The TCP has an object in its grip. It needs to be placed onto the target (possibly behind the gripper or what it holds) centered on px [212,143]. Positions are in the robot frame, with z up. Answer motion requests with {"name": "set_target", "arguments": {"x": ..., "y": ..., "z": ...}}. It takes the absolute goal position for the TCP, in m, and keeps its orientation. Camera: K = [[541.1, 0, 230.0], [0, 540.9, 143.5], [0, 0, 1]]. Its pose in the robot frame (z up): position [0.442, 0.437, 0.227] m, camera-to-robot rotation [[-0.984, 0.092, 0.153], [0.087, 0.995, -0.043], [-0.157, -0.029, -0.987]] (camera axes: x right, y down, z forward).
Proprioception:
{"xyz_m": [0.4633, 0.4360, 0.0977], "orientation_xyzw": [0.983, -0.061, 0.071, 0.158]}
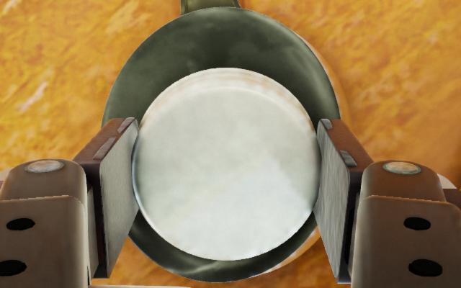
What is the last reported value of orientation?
[0.983, -0.061, 0.071, 0.158]

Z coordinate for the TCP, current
0.0977 m

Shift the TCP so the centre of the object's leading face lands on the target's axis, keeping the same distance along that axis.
{"name": "set_target", "arguments": {"x": 0.4687, "y": 0.4314, "z": 0.0977}}
